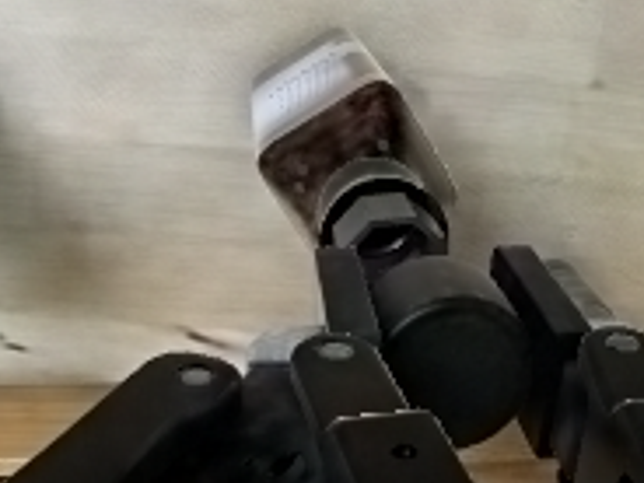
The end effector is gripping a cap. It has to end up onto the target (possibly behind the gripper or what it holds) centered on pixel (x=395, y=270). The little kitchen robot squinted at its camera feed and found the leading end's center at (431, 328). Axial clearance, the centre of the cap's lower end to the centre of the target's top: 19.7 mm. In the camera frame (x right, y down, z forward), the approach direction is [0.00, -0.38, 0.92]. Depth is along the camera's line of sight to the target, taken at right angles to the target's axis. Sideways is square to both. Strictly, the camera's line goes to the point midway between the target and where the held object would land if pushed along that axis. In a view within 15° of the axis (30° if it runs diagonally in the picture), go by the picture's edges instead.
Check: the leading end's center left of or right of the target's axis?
right
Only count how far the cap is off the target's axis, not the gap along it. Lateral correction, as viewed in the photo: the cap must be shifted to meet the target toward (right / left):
Left
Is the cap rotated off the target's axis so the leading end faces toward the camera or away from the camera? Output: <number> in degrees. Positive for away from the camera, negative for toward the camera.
0.4
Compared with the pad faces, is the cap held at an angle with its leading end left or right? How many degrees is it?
right, 0.1 degrees
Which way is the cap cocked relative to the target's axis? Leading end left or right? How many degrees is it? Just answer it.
0.0 degrees
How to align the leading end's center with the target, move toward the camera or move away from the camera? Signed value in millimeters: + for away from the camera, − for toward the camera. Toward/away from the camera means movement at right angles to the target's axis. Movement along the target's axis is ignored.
-3.5
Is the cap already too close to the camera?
No
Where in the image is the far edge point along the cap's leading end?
(456, 389)
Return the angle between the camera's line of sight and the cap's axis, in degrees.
28.6 degrees
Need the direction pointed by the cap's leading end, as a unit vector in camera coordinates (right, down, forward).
[0.00, -0.37, 0.93]
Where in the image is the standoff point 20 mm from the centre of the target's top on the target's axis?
(414, 316)
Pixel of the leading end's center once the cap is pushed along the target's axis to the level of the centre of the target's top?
(411, 281)
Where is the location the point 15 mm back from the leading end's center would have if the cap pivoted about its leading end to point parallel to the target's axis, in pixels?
(449, 370)
